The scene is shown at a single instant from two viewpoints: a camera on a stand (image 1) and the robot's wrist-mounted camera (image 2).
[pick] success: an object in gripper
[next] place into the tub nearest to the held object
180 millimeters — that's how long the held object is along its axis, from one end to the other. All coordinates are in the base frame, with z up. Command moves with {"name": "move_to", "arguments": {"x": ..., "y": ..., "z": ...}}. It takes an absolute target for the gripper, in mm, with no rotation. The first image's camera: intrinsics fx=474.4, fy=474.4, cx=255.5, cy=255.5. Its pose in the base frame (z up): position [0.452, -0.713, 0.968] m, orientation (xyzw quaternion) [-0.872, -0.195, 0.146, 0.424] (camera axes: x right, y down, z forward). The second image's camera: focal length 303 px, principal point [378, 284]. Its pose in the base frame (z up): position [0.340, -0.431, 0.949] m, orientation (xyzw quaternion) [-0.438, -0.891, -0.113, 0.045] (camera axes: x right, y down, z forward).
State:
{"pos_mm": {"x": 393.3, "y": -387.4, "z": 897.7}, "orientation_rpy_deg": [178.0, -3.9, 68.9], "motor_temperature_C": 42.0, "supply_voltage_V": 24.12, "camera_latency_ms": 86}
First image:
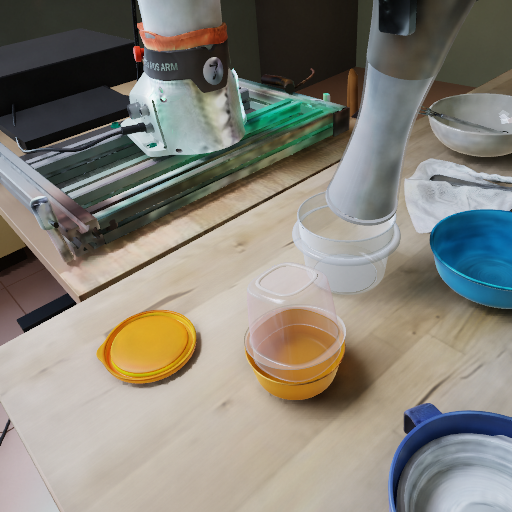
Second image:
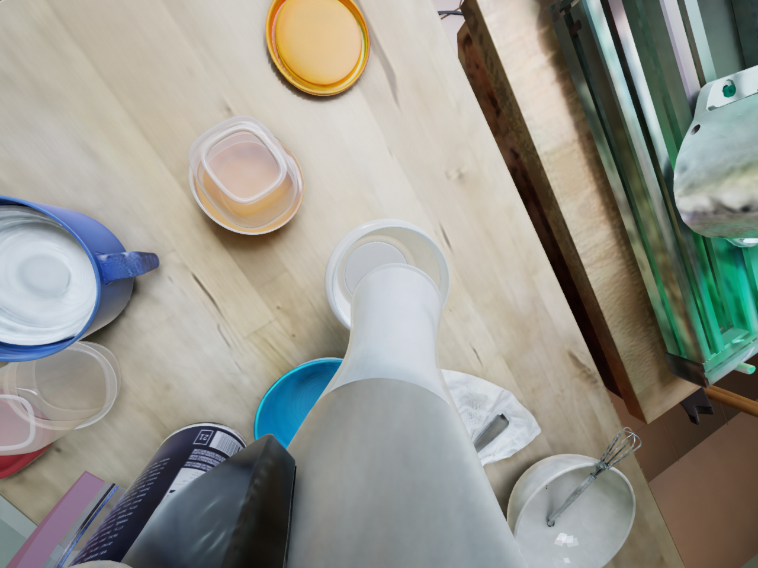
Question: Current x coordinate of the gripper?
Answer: 393.3
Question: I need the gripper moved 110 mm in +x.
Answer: {"name": "move_to", "arguments": {"x": 503.3, "y": -387.4, "z": 897.7}}
